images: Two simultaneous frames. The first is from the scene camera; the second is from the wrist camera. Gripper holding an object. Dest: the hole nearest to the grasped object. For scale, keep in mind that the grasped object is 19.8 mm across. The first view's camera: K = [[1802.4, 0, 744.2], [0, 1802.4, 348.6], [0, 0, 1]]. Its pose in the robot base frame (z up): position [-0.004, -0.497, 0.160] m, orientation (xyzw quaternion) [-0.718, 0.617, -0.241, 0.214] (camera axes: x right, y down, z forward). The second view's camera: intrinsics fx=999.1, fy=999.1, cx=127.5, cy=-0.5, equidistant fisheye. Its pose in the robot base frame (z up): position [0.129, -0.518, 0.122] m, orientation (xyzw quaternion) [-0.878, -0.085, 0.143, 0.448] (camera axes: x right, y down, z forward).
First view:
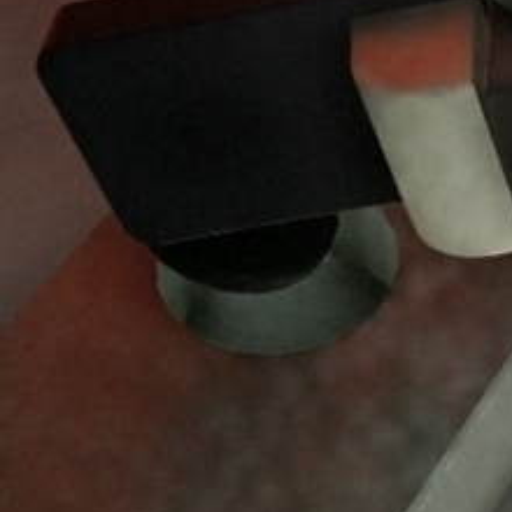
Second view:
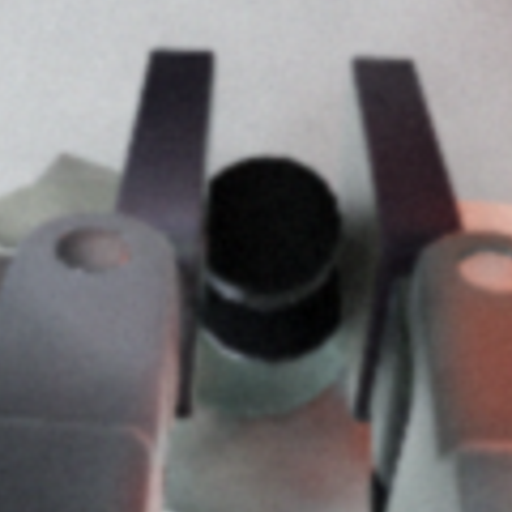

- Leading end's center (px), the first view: [232, 219]
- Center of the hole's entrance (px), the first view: [278, 260]
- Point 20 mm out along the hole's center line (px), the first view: [251, 118]
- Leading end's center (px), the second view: [271, 290]
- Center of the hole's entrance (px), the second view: [256, 336]
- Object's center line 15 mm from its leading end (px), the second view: [267, 245]
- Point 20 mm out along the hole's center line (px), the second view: [241, 230]
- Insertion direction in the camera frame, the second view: [0.18, 0.81, 0.56]
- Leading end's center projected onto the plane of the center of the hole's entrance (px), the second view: [273, 308]
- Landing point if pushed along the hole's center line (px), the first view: [237, 244]
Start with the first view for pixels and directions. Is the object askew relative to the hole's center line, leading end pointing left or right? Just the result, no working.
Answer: Left
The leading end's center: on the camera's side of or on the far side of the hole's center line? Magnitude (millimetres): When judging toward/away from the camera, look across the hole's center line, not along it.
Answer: 3.0 mm to the far side
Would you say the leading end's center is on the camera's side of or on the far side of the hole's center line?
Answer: Far side
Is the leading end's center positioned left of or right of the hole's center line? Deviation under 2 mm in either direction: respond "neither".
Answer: Left
